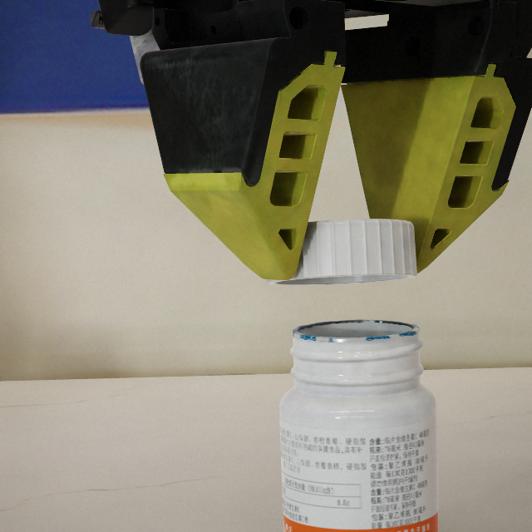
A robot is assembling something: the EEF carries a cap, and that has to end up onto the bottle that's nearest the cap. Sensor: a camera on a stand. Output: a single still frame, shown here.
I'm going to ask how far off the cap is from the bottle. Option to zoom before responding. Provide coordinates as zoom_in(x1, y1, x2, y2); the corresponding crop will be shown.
zoom_in(180, 160, 500, 480)
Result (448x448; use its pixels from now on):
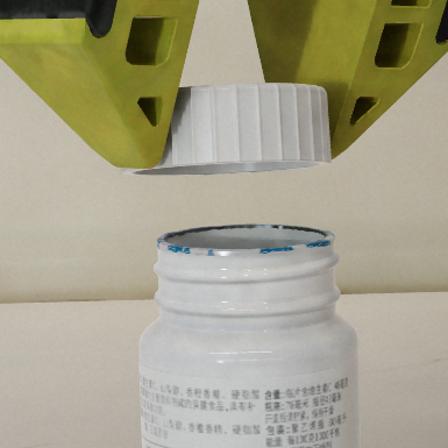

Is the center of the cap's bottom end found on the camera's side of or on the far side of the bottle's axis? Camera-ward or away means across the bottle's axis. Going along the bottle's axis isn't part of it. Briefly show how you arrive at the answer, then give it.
Leading end at [225, 168], bottle at [245, 236]
Gap along the axis ≈ 13.0 mm
Pushed straight on, it lands at [227, 233]
Its miss has a component of 3.5 px away from the camera
Scale that way ≈ 0.75 px/mm
Offset = 3.5 / 0.75 = 4.7 mm
Answer: Far side

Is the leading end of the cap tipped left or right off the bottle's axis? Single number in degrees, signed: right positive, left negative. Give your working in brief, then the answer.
Leading end at [225, 168]
10 mm back along its center line: [223, 118]
If it were straight, that would be at [224, 119]
The difference has a component of 1.2 px left
At about 5.02 px/mm, that's 1.2 / 5.02 = 0.2 mm
Its top leans asin(0.2 / 10) = 1° that way, so its leading end points right
Answer: 1

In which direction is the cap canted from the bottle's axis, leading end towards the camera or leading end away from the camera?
Towards

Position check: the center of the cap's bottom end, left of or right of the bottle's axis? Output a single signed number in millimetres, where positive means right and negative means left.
-3.6

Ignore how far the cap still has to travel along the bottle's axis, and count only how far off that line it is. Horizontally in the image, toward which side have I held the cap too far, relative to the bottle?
The left.
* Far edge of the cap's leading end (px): [226, 174]
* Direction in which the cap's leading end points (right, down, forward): [0.05, 1.00, -0.06]
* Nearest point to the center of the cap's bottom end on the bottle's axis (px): [244, 171]
